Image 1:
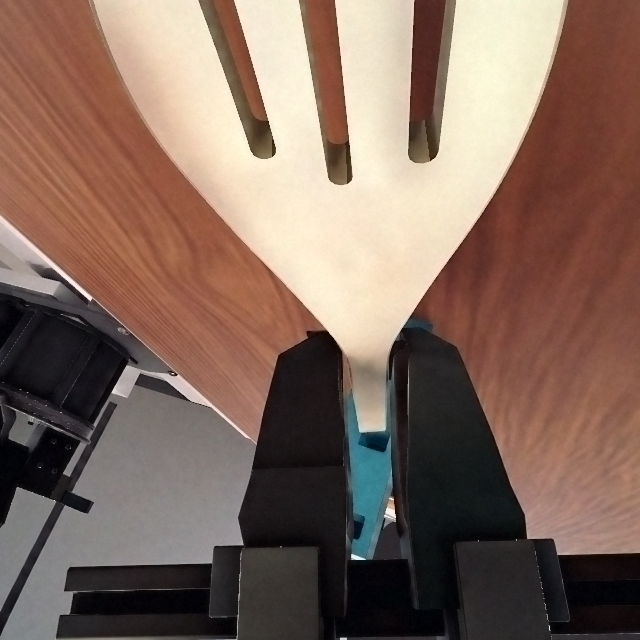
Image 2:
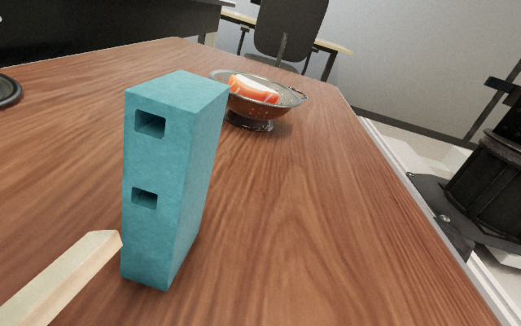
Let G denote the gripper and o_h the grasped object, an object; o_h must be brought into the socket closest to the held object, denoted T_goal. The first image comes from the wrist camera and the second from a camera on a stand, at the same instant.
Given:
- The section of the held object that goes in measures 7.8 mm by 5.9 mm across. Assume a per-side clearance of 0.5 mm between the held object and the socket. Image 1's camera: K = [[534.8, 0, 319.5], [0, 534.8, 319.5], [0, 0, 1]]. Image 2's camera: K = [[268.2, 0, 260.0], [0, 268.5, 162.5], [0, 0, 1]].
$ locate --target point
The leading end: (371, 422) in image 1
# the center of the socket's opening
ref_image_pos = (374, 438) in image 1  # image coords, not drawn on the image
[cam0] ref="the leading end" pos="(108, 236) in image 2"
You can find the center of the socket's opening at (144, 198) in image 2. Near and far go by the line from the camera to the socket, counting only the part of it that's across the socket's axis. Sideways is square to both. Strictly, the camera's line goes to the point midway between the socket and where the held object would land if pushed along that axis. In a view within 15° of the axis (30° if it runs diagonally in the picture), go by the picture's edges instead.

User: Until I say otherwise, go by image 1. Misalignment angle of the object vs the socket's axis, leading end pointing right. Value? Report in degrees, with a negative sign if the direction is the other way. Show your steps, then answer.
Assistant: Leading end at (371, 422)
50 mm back along its center line: (365, 369)
If it were straight, that would be at (361, 353)
The difference has a component of 2.4 px right
At about 4.96 px/mm, that's 2.4 / 4.96 = 0.5 mm
Its rear end leans asin(0.5 / 50) = 1° that way, so its leading end points left
=> -1
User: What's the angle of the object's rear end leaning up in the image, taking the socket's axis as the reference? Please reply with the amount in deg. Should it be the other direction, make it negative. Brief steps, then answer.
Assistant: Leading end at (371, 422)
50 mm back along its center line: (365, 369)
If it were straight, that would be at (361, 353)
The difference has a component of 15.8 px down in the image
At about 4.58 px/mm, that's 15.8 / 4.58 = 3.4 mm
Its rear end leans asin(3.4 / 50) = 4° that way, so its leading end points up in the image
=> -4
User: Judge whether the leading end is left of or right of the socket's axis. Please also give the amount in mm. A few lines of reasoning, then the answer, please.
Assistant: Leading end at (371, 422), socket at (374, 438)
Gap along the axis ≈ 17.8 mm
Pushed straight in, it lands at (374, 438)
Its miss has a component of 0.3 px left
Scale that way ≈ 3.18 px/mm
Offset = 0.3 / 3.18 = 0.1 mm
=> left, 0.1 mm
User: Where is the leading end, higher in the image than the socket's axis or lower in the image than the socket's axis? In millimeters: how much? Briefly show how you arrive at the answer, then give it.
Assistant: Leading end at (371, 422), socket at (374, 438)
Gap along the axis ≈ 17.8 mm
Pushed straight in, it lands at (374, 438)
Its miss has a component of 0.1 px up in the image
Scale that way ≈ 3.14 px/mm
Offset = 0.1 / 3.14 = 0.0 mm
=> 0.0 mm
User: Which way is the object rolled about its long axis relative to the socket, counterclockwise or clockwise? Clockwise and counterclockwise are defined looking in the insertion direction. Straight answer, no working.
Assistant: counterclockwise
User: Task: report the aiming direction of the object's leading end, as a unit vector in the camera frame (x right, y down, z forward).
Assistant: [0.12, 0.39, 0.91]
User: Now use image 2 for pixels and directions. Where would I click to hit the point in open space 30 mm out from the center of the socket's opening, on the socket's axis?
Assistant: (73, 274)
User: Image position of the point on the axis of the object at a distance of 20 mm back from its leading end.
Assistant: (40, 301)
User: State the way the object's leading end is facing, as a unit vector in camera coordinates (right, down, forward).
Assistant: [0.17, -0.39, 0.90]
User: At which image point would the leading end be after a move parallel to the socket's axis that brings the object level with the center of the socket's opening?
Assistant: (144, 198)
